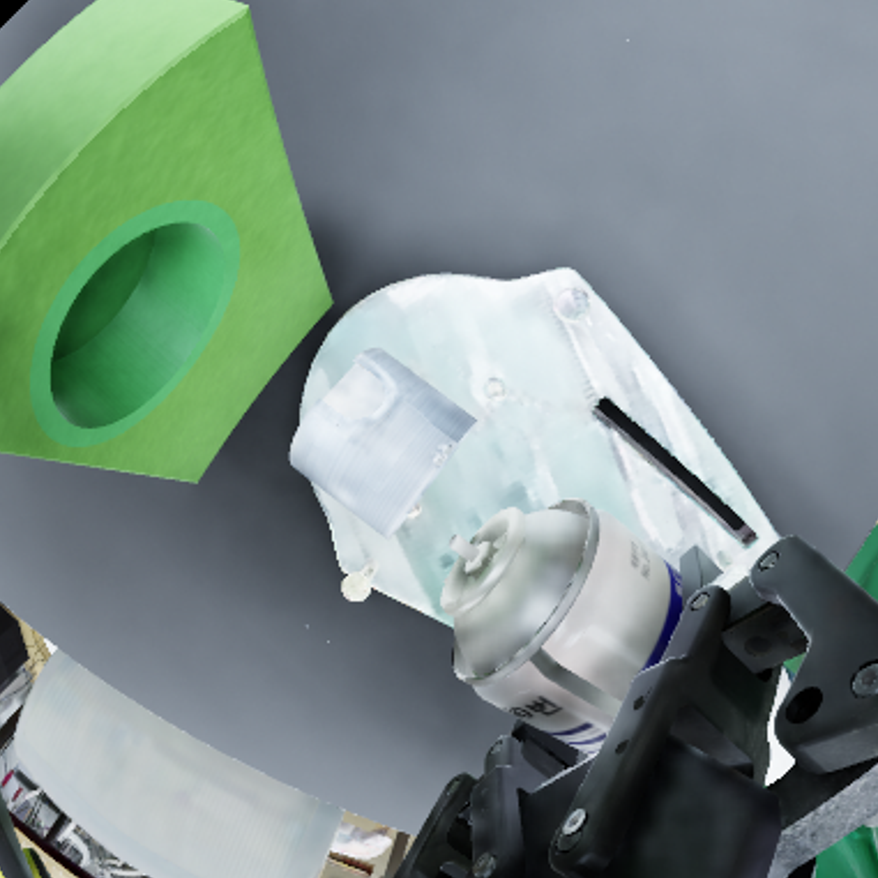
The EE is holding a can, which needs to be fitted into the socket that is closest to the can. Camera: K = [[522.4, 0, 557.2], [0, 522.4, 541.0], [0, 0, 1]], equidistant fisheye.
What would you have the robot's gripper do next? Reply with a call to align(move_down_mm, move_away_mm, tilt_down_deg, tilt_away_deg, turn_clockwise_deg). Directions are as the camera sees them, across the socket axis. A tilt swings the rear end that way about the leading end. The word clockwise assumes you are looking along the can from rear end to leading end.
align(6.7, 0.8, 1, -7, 0)
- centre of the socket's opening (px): (142,329)
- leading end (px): (451,539)
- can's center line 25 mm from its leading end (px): (527,592)
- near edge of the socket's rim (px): (85,283)
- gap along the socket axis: 107.6 mm
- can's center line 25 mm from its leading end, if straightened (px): (529,595)
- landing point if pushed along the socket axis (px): (156,309)
